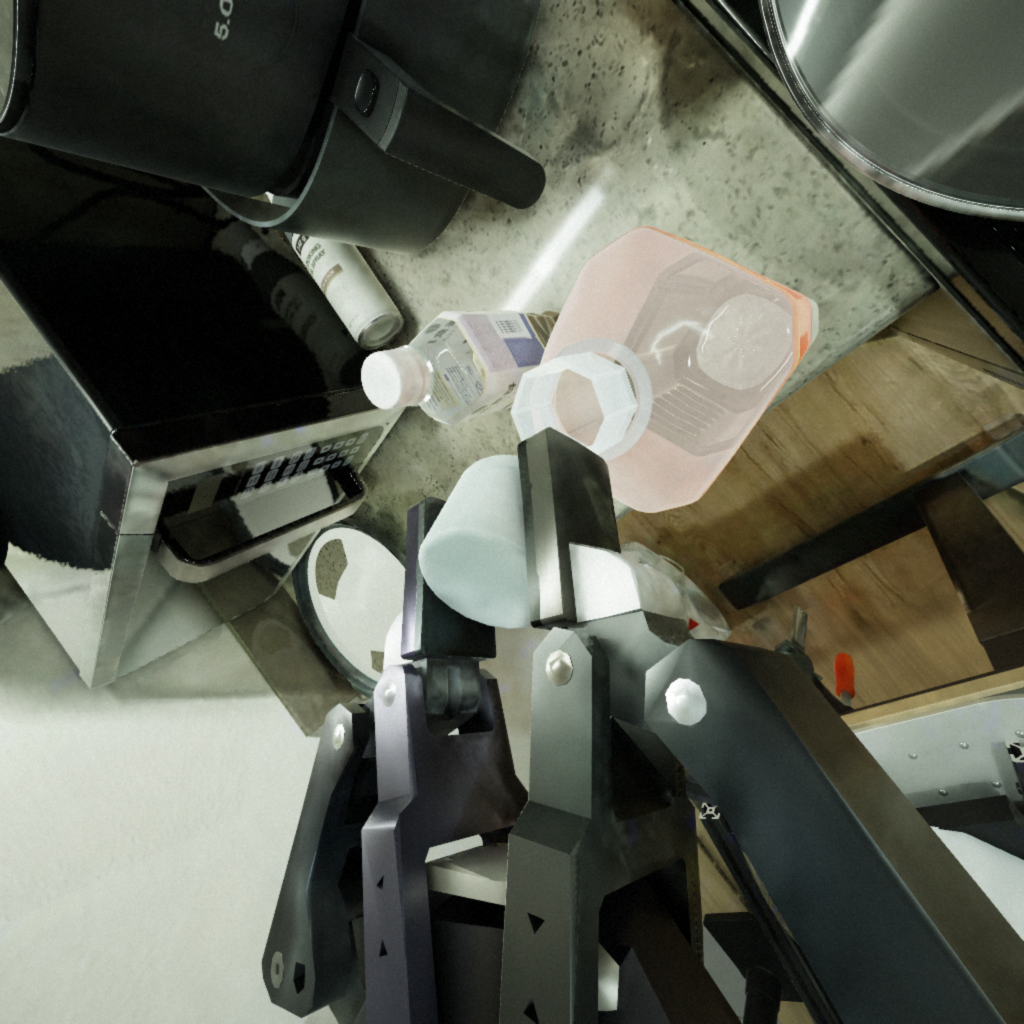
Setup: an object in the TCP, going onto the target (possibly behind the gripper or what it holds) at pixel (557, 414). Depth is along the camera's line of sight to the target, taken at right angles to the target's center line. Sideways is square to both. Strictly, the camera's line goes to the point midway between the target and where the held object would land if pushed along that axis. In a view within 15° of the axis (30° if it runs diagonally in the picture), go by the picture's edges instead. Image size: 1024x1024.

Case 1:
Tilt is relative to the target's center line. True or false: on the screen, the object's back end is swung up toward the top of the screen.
False
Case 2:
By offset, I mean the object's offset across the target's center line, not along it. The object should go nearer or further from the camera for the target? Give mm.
Nearer, 12.5 mm.
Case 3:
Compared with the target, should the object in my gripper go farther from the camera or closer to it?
It should go closer to the camera.
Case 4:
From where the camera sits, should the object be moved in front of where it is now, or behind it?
in front
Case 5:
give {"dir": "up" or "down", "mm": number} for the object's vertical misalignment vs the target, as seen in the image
{"dir": "down", "mm": 15.9}
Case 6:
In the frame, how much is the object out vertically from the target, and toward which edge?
15.9 mm, toward the bottom edge
